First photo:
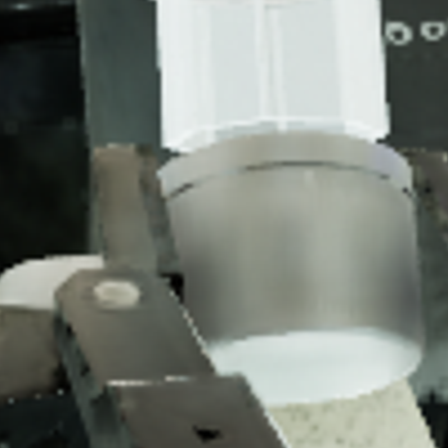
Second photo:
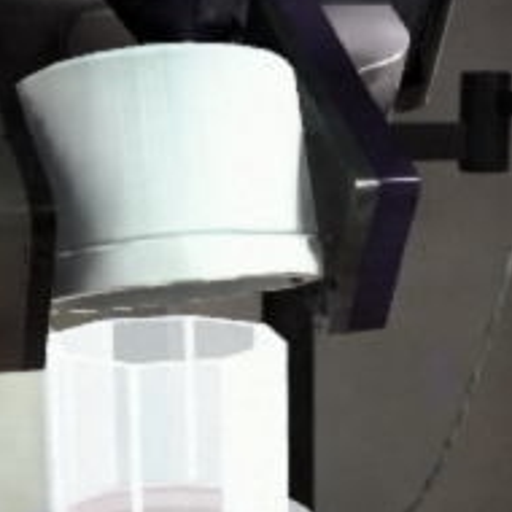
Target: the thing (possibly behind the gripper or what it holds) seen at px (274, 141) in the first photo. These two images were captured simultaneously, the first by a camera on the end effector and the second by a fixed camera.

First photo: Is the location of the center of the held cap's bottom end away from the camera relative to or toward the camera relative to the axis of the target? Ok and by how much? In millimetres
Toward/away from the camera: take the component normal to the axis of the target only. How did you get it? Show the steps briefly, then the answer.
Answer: The first photo: leading end at x=279, y=185, target at x=274, y=141
The second photo: leading end at x=175, y=297, target at x=162, y=338
Let g be the gap along the axis, d the offset away from the first photo's camera, and s the offset to the right in the first photo
s ≈ 0.3 mm
In the first photo it looks 5.3 mm out along the axis: 0.98 g + 0.19 d = 5.3
In the second photo it looks 1.5 mm across the axis (right is positive): 0.44 d + 0.9 s = 1.5
Solving: g = 4.9 mm, d = 2.8 mm
=> away, 2.8 mm
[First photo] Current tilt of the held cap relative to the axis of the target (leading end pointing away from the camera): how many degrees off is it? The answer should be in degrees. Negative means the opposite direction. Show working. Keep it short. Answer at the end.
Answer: If it were straight, the held cap would be seen about 81° from end-on
It's seen about 65° from end-on
Its tail end leans 81 - 65 = 16° toward the camera, so its leading end points away from the camera
=> 16
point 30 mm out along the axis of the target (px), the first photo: x=286, y=395
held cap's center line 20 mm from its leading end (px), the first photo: x=291, y=343
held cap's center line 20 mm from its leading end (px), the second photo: x=153, y=109
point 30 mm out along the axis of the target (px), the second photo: x=156, y=53
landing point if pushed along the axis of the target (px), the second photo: x=176, y=342
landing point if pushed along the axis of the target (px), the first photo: x=276, y=145
